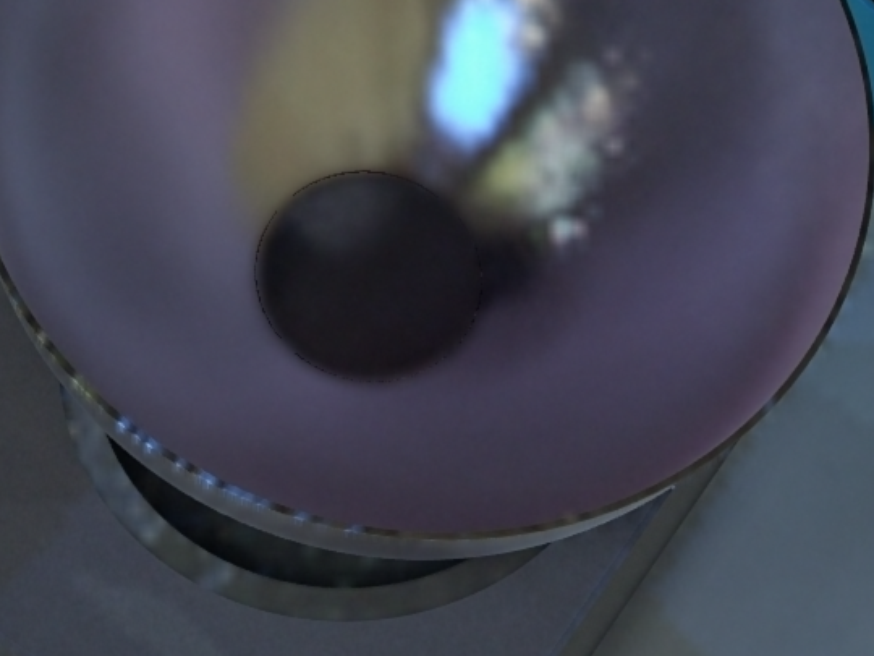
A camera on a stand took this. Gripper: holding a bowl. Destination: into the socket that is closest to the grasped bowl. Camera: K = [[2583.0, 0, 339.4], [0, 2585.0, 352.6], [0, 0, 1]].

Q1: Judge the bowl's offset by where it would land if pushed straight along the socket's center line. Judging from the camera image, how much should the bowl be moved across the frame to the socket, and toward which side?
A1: 3.8 mm toward the left
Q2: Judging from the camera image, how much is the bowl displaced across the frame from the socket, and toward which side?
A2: 3.8 mm toward the right
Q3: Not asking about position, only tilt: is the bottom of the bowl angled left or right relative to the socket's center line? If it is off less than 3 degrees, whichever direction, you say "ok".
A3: left
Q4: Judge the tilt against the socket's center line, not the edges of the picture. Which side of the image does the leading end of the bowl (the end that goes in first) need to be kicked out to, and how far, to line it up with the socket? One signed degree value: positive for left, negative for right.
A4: -6°
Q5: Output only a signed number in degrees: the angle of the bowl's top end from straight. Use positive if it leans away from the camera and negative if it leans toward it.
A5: -5
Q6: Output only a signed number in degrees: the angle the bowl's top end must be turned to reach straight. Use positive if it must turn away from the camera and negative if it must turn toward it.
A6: 5
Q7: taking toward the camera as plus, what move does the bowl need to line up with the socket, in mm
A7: +5.9 mm
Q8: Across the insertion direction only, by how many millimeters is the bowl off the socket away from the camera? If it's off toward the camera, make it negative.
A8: +5.9 mm
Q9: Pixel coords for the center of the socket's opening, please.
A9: (345, 349)
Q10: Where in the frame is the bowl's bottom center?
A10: (370, 275)
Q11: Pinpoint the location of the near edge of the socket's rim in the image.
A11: (346, 588)
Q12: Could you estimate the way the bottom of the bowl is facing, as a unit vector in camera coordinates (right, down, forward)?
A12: [-0.10, 0.35, 0.93]
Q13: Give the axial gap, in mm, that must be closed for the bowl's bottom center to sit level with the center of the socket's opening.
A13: 14.0 mm
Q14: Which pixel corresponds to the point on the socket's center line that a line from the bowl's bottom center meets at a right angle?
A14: (345, 309)
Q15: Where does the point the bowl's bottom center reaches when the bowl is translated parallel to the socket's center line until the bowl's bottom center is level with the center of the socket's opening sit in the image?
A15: (369, 315)
